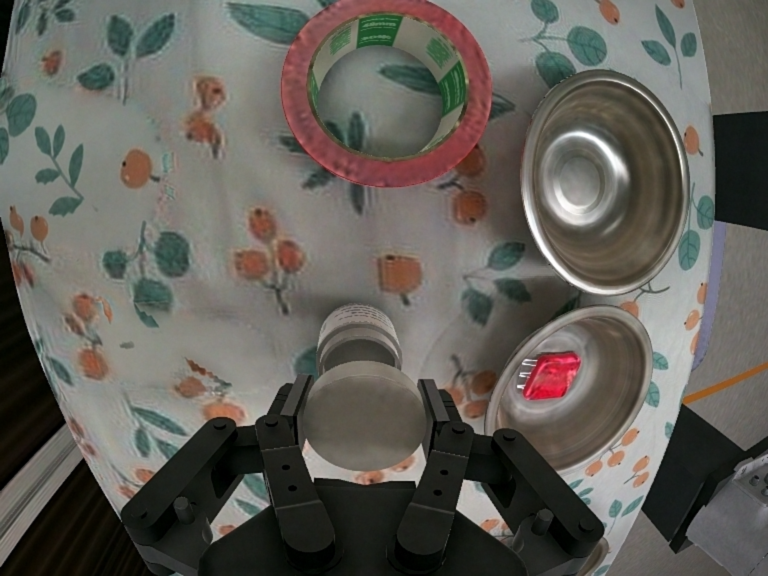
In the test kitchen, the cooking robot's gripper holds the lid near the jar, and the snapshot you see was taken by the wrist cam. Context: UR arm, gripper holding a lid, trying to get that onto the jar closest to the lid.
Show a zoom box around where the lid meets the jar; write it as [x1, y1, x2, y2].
[240, 300, 450, 510]
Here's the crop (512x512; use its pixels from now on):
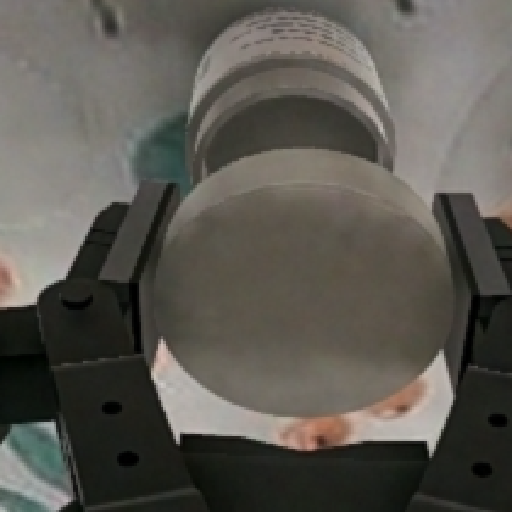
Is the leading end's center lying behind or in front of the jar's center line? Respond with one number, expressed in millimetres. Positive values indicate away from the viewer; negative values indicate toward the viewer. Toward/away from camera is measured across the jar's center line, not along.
0
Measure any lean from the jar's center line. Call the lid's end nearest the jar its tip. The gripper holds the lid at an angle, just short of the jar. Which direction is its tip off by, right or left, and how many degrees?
Right, 3 degrees
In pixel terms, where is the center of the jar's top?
(293, 179)
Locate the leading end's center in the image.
(304, 272)
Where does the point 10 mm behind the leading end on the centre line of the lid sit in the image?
(304, 305)
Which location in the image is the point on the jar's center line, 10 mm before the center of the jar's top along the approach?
(294, 202)
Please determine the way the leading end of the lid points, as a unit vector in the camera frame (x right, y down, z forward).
[-0.04, -0.28, 0.96]
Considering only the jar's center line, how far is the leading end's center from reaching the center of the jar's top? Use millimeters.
35 mm
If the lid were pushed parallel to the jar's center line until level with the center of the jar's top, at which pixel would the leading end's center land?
(296, 180)
